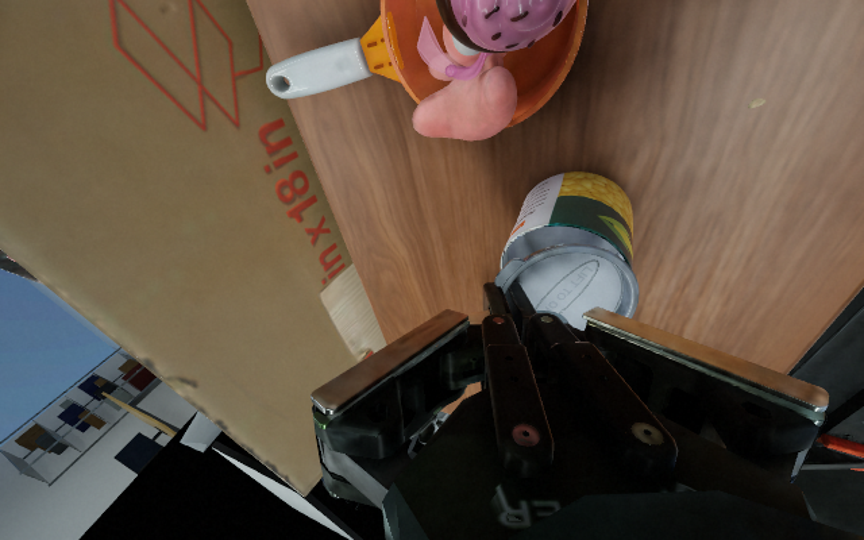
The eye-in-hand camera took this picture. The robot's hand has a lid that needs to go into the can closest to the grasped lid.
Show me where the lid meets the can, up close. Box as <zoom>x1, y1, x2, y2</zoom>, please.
<zoom>490, 170, 710, 390</zoom>
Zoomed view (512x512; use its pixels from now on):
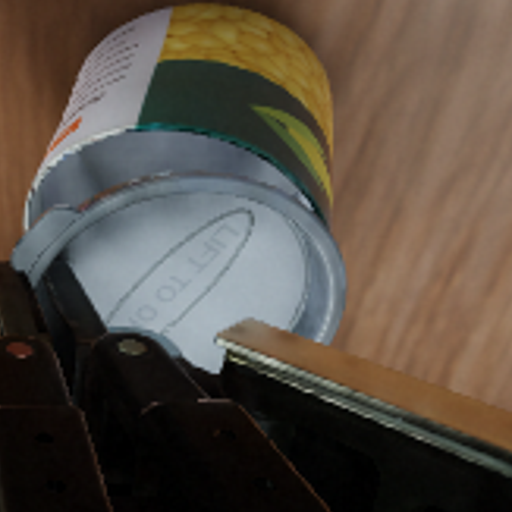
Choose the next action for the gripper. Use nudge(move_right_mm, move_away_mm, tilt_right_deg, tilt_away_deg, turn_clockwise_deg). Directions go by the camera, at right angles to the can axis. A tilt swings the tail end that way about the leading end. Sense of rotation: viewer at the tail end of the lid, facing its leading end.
nudge(-1.6, -2.9, -19, 13, 0)
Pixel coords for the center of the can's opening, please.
(166, 245)
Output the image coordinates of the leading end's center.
(163, 293)
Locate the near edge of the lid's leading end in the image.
(179, 166)
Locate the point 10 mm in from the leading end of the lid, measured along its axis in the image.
(175, 320)
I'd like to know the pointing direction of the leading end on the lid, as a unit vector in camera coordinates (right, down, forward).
[0.08, -0.50, 0.86]
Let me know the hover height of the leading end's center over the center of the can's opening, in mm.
12.0 mm
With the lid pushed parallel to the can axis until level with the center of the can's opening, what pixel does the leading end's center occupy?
(171, 256)
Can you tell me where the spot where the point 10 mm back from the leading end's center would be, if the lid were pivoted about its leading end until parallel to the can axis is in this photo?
(156, 326)
